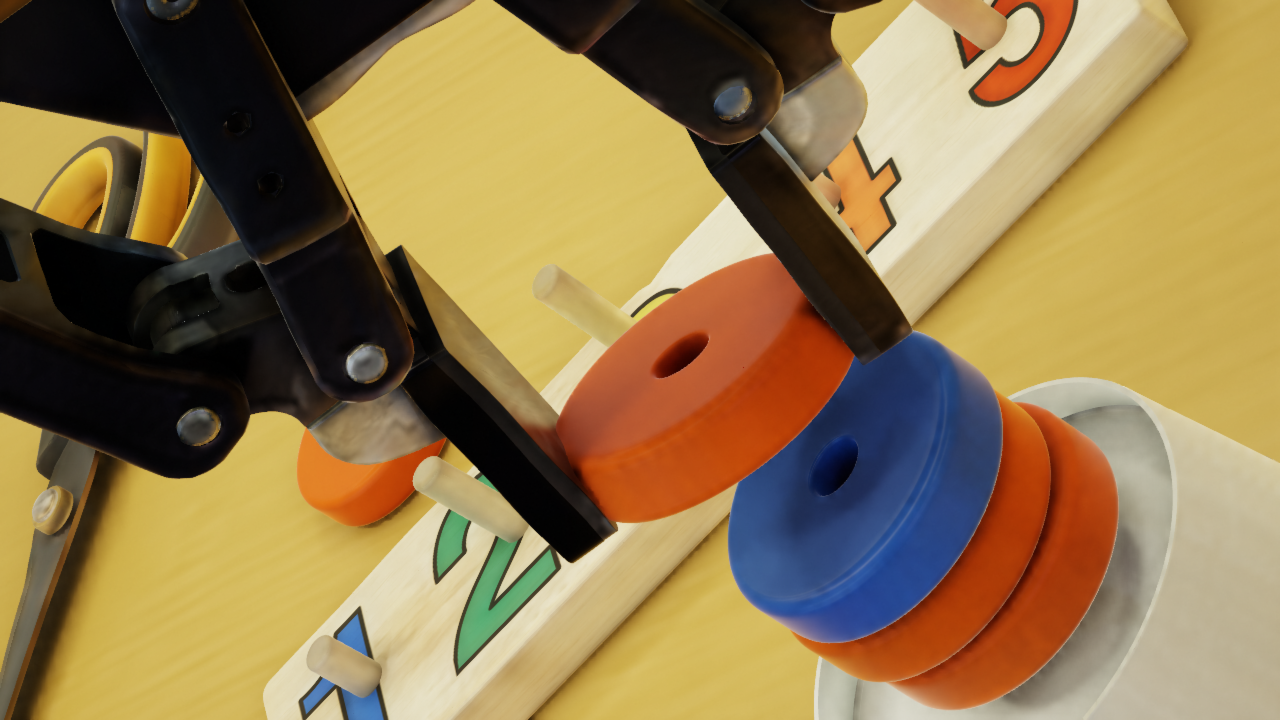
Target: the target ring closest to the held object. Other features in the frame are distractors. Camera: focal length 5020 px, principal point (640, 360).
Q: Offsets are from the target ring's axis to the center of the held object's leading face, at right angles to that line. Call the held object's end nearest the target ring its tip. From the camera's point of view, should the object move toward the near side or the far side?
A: Toward the near side.
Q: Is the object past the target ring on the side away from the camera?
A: Yes
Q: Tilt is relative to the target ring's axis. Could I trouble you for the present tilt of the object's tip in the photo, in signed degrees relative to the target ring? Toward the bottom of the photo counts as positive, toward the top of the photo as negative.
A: +18.2°
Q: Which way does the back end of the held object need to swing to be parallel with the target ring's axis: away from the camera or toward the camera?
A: toward
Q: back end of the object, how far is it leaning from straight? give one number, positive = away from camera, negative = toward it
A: +8.1°
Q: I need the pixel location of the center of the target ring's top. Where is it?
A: (832, 465)
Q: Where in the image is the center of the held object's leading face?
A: (729, 418)
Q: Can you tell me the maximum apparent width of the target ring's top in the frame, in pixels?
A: 319 px
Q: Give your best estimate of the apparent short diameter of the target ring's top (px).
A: 171 px
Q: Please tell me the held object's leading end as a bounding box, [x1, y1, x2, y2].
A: [597, 309, 864, 529]
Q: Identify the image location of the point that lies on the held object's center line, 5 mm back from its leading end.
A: (704, 386)
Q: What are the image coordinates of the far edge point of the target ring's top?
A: (761, 420)
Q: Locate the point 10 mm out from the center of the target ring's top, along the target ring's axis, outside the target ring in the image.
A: (770, 426)
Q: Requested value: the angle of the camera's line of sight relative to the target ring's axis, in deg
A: 57.5°
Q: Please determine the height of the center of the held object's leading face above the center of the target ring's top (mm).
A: 13.8 mm
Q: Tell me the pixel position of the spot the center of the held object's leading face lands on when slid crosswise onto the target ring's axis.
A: (747, 410)
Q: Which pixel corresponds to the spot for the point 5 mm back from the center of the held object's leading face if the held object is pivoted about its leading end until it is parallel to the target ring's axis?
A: (697, 398)
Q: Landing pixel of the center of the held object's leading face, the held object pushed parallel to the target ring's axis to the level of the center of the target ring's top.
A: (814, 473)
